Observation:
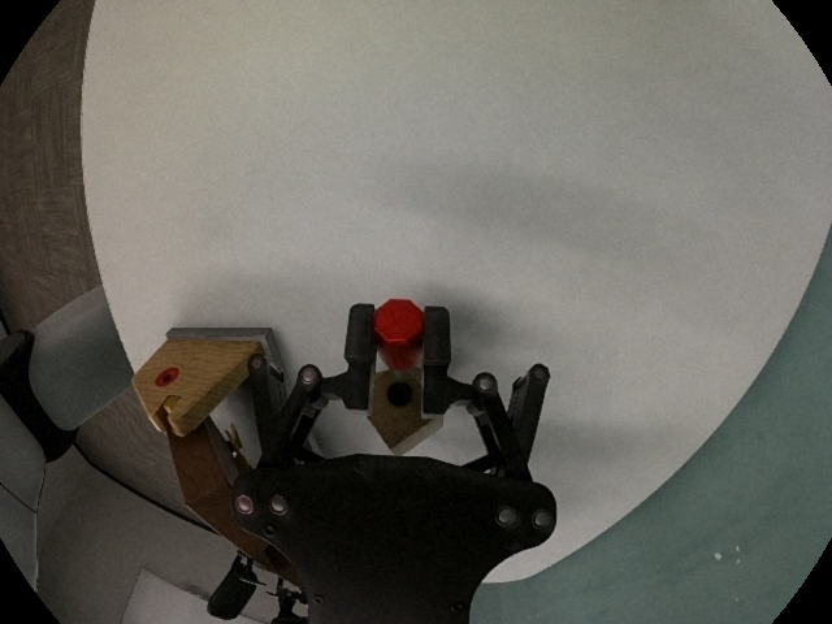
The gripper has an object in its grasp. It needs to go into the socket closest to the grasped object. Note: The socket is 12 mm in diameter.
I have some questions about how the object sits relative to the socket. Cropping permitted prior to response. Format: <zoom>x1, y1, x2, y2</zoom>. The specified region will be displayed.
<zoom>340, 310, 470, 440</zoom>
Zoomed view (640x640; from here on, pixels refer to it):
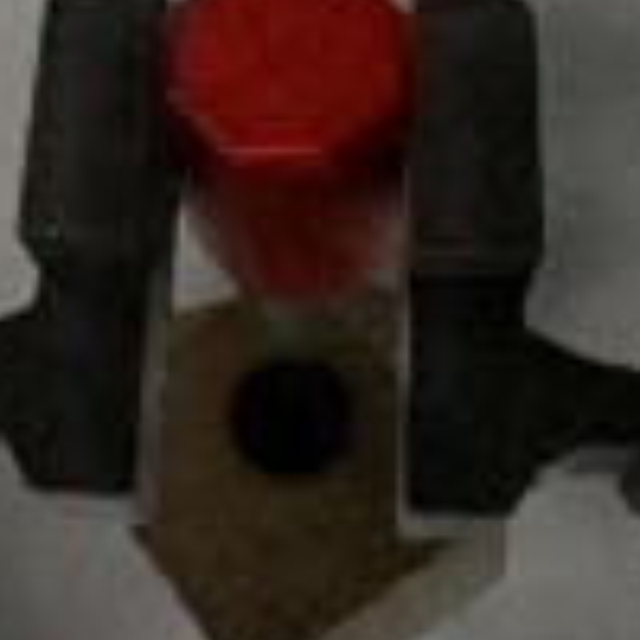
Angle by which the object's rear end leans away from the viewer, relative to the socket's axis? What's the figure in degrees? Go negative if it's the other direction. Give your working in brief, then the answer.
Leading end at [300, 307]
50 mm back along its center line: [288, 81]
If it were straight, that would be at [215, 11]
The difference has a component of 83.7 px toward the viewer
At about 12.76 px/mm, that's 83.7 / 12.76 = 6.6 mm
Its rear end leans asin(6.6 / 50) = 8° that way, so its leading end points away from the viewer
Answer: -8
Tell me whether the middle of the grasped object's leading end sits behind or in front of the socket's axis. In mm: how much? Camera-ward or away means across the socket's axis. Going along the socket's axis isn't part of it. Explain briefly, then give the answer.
Leading end at [300, 307], socket at [290, 416]
Gap along the axis ≈ 5.6 mm
Pushed straight in, it lands at [307, 329]
Its miss has a component of 77.2 px away from the viewer
Scale that way ≈ 9.7 px/mm
Offset = 77.2 / 9.7 = 8.0 mm
Answer: behind, 8.0 mm
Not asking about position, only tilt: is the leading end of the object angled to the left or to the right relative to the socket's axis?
left
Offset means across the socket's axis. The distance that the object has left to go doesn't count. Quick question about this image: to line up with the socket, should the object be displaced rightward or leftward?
It should be displaced leftward.
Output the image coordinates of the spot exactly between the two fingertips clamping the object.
[293, 11]
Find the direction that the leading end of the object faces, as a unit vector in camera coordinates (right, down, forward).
[-0.02, 0.46, 0.89]
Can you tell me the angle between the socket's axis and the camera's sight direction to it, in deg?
20°
